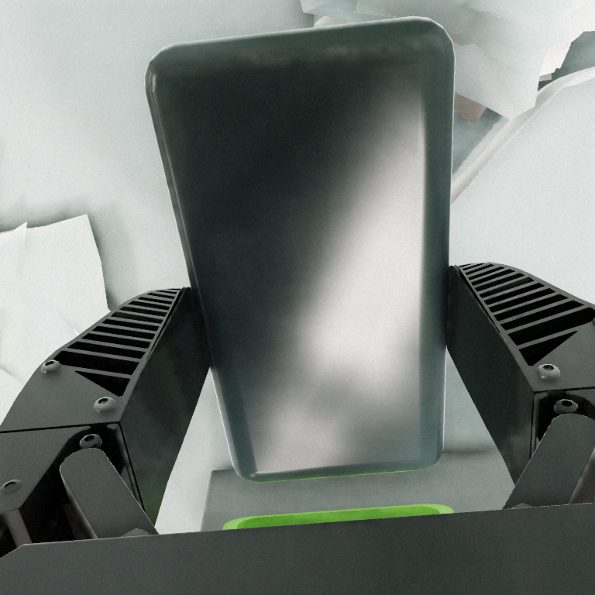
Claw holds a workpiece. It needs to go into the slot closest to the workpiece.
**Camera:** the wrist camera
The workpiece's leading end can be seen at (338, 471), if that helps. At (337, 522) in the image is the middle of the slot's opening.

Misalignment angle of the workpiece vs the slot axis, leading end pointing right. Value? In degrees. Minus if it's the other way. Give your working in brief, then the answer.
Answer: Leading end at (338, 471)
50 mm back along its center line: (325, 345)
If it were straight, that would be at (327, 326)
The difference has a component of 3.1 px left
At about 3.64 px/mm, that's 3.1 / 3.64 = 0.9 mm
Its back end leans asin(0.9 / 50) = 1° that way, so its leading end points right
Answer: 1
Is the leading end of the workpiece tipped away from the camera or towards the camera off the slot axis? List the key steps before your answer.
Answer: If it were straight, the workpiece would be seen about 52° from end-on
It's seen about 41° from end-on
Its back end leans 52 - 41 = 11° towards the camera, so its leading end points away from the camera
Answer: Away
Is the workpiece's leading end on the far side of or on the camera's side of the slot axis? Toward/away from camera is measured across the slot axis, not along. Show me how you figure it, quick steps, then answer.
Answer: Leading end at (338, 471), slot at (337, 522)
Gap along the axis ≈ 18.0 mm
Pushed straight in, it lands at (342, 516)
Its miss has a component of 5.6 px away from the camera
Scale that way ≈ 2.21 px/mm
Offset = 5.6 / 2.21 = 2.5 mm
Answer: Far side
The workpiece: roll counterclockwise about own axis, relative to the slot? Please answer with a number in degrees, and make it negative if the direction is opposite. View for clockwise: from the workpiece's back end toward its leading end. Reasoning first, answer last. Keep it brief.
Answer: Across its leading end, its midline runs from (248, 478) to (430, 464)
Matched to the slot, that would run from (248, 479) to (430, 463)
So it's rolled about 1° clockwise
Answer: -1
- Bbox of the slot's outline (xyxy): [236, 506, 439, 539]
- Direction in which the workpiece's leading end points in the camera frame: [0.10, 0.82, 0.56]
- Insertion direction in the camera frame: [0.09, 0.92, 0.39]
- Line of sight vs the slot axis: 48 degrees
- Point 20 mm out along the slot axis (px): (333, 471)
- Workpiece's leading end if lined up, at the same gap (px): (334, 476)
